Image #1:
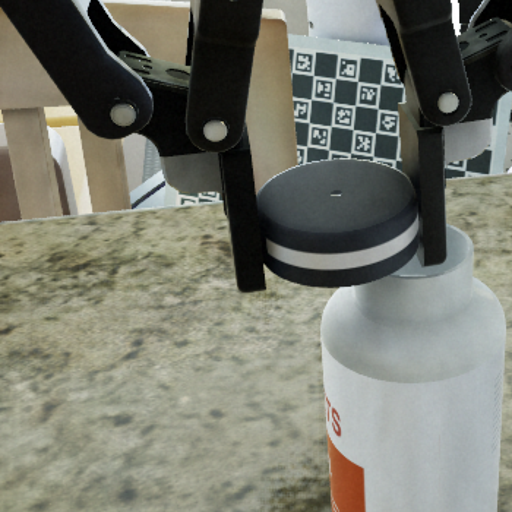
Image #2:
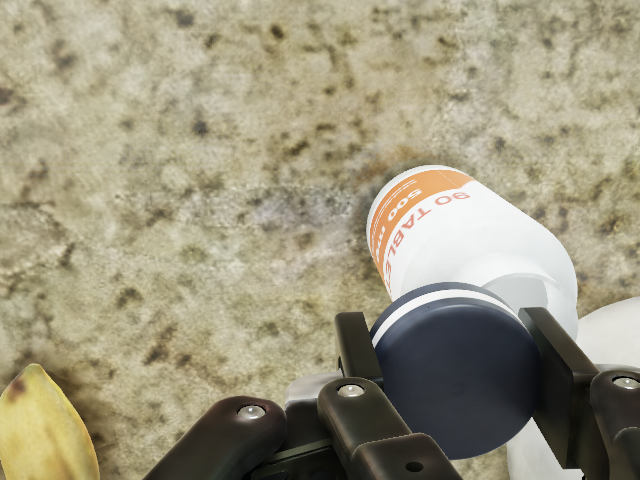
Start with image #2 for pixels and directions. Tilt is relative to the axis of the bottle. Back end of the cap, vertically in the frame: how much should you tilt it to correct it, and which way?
2°, up

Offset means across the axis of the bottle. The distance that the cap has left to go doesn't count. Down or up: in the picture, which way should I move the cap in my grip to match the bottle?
up

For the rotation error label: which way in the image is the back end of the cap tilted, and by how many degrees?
Left, 2°

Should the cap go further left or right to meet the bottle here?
right
